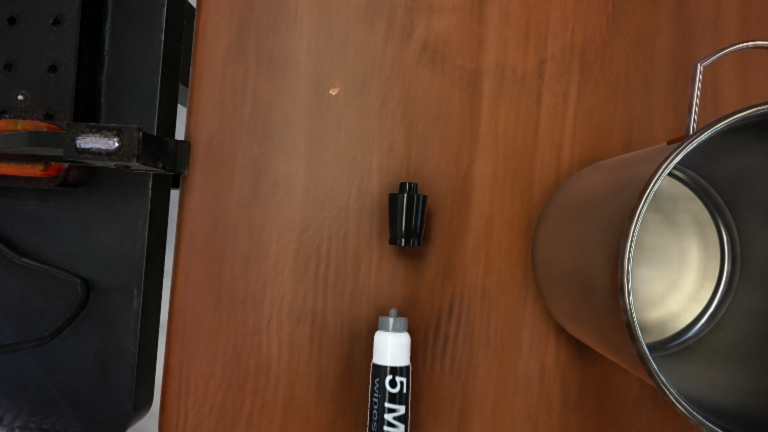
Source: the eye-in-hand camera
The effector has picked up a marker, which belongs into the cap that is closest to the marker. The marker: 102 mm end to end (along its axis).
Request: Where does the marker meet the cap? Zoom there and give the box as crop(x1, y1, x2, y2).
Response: crop(260, 150, 540, 430)
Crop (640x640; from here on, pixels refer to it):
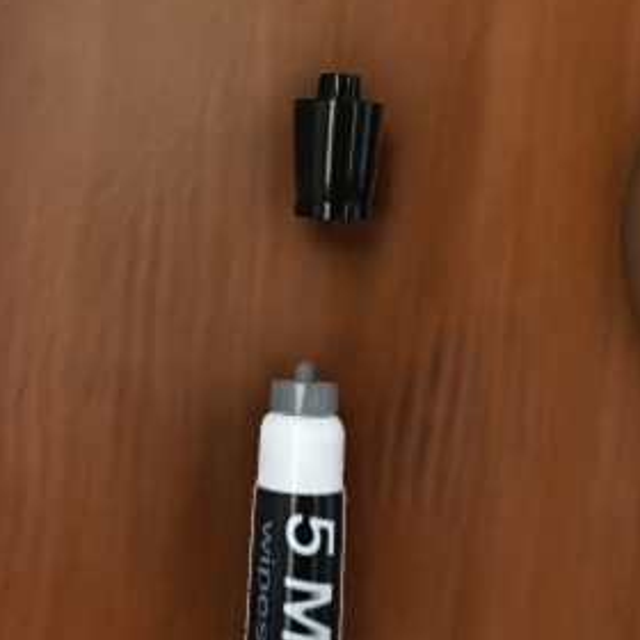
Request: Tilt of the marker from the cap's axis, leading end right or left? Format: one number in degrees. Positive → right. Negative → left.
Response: -1
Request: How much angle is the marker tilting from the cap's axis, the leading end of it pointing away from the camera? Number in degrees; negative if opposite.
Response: 13
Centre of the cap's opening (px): (331, 217)
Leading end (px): (305, 361)
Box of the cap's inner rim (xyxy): [296, 214, 365, 221]
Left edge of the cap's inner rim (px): (296, 215)
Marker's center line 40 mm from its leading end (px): (295, 583)
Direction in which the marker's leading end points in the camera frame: [0.05, -0.97, 0.24]
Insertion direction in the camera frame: [0.06, -1.00, 0.01]
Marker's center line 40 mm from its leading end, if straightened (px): (293, 562)
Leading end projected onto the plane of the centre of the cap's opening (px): (315, 216)
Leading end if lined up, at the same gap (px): (322, 363)
